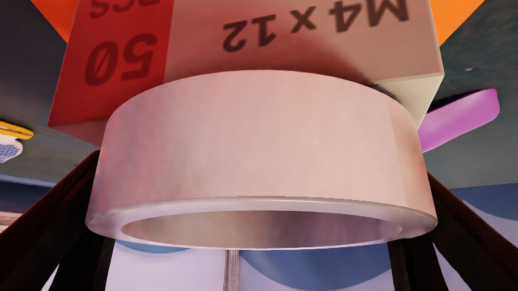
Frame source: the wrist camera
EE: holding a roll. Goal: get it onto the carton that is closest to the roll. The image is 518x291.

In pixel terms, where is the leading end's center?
(260, 156)

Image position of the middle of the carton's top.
(242, 140)

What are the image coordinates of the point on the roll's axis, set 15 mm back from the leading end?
(260, 204)

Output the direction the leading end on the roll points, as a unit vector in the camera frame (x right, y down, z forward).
[0.00, -0.92, 0.40]

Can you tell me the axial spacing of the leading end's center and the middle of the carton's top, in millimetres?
5.8

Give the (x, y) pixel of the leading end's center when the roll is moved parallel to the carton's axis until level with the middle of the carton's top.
(260, 138)

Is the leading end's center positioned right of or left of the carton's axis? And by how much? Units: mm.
5.7 mm right

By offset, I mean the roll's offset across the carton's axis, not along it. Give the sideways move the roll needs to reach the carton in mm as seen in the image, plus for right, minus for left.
-5.7 mm

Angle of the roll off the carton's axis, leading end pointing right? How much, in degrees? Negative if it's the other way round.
-0.6

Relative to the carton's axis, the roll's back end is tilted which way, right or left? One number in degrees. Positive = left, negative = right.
-0.6

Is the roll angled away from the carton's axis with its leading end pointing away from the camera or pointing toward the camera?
away

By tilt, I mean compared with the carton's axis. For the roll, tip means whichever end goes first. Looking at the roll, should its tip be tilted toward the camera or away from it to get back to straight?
toward

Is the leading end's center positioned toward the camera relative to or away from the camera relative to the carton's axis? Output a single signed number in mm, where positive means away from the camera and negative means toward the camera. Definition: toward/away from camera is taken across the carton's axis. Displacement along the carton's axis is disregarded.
-2.4

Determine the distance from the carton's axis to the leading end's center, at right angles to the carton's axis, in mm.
6.2
